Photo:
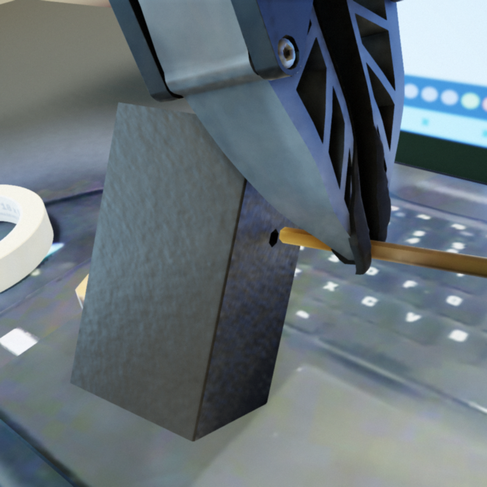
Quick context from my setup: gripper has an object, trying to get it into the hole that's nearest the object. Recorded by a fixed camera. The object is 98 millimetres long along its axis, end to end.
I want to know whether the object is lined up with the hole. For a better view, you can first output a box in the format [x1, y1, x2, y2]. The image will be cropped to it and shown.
[250, 180, 350, 280]
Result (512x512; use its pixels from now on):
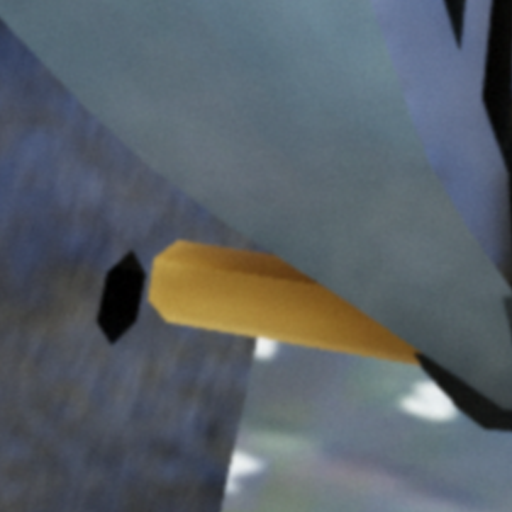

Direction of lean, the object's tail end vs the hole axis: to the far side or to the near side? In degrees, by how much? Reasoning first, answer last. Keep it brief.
If it were straight, the object would be seen about 65° from end-on
It's seen about 54° from end-on
Its tail end leans 65 - 54 = 11° to the near side, so its leading end points to the far side
So: 11° to the near side

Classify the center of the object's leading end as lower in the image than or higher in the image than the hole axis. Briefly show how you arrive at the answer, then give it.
Leading end at (172, 281), hole at (121, 297)
Gap along the axis ≈ 3.5 mm
Pushed straight in, it lands at (120, 268)
Its miss has a component of 28.4 px toward the top of the picture
Scale that way ≈ 16.96 px/mm
Offset = 28.4 / 16.96 = 1.7 mm
So: higher

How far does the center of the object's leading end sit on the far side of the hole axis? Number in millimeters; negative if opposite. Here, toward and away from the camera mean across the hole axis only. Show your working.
Leading end at (172, 281), hole at (121, 297)
Gap along the axis ≈ 3.5 mm
Pushed straight in, it lands at (120, 268)
Its miss has a component of 8.8 px to the near side
Scale that way ≈ 7.44 px/mm
Offset = 8.8 / 7.44 = 1.2 mm
So: -1.2

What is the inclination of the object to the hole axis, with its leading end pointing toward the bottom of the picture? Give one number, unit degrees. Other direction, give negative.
4

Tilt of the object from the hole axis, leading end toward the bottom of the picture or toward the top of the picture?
down
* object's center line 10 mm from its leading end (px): (315, 304)
